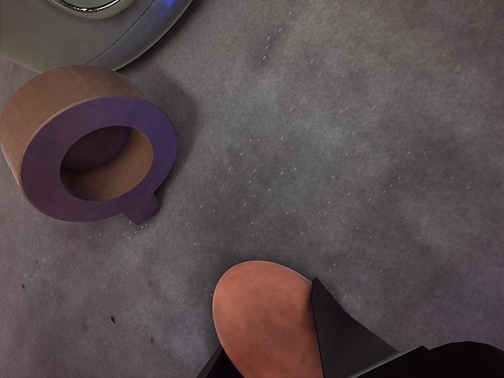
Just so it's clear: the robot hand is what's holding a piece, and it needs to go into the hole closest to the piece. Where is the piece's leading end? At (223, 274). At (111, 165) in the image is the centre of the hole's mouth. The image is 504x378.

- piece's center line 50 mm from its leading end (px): (316, 362)
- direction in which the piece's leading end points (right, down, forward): [-0.73, -0.68, 0.03]
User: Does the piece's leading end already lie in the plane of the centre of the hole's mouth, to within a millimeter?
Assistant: no
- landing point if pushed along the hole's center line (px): (133, 163)
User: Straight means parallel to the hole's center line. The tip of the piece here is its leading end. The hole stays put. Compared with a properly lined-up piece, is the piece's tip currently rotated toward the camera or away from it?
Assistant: The tip is rotated 24° toward the camera.
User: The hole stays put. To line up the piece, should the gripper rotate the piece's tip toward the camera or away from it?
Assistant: Rotate the tip 24° away from the camera.
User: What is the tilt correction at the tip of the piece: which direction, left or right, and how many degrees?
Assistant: Right, 8°
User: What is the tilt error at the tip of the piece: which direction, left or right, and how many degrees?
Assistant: Left, 8°
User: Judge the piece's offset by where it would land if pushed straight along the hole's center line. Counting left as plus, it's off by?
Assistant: -8.9 mm
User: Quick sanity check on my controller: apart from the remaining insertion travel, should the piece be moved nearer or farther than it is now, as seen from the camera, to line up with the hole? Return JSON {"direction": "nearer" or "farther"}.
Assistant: {"direction": "nearer"}
